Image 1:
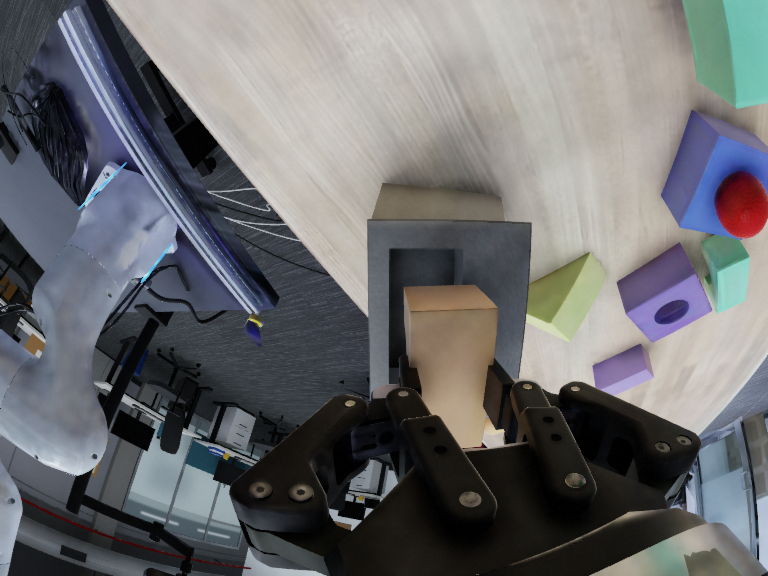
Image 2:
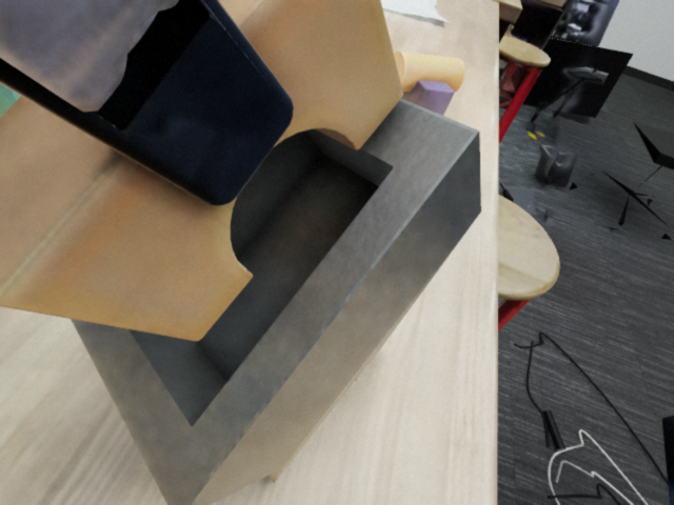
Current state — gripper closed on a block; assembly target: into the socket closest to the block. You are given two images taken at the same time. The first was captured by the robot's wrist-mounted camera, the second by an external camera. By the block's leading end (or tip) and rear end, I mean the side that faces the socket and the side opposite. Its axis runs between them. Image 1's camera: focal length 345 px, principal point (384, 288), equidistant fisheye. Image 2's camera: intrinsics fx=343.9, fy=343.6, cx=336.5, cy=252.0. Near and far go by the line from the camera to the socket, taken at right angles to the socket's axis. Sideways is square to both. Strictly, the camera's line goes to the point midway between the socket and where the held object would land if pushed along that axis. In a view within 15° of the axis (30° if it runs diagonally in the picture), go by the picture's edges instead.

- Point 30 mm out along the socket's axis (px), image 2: (144, 205)
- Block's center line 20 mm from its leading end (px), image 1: (443, 369)
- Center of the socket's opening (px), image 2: (244, 252)
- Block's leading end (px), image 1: (437, 351)
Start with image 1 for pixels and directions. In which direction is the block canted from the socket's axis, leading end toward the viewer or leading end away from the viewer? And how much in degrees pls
5° toward
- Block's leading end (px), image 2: (258, 181)
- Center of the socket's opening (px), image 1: (425, 319)
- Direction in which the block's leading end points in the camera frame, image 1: [-0.01, -0.27, 0.96]
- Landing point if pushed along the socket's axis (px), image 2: (268, 189)
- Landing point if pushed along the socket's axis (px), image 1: (436, 348)
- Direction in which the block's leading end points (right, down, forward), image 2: [0.34, 0.36, 0.87]
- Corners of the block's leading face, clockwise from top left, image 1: (403, 285), (474, 284), (465, 405), (403, 409)
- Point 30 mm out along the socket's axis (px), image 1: (432, 338)
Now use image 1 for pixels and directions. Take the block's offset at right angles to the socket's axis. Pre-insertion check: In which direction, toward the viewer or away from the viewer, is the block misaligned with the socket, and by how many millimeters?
Away from the viewer, 18.1 mm
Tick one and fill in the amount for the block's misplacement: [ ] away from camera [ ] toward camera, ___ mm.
Away from camera, 18.1 mm
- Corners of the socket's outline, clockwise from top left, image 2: (288, 108), (394, 166), (191, 428), (123, 321)
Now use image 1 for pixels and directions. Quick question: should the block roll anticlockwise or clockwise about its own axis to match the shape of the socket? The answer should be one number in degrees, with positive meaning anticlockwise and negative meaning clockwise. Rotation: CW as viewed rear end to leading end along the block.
-1
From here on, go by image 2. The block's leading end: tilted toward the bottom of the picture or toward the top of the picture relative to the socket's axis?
Down
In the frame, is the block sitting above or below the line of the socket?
Above
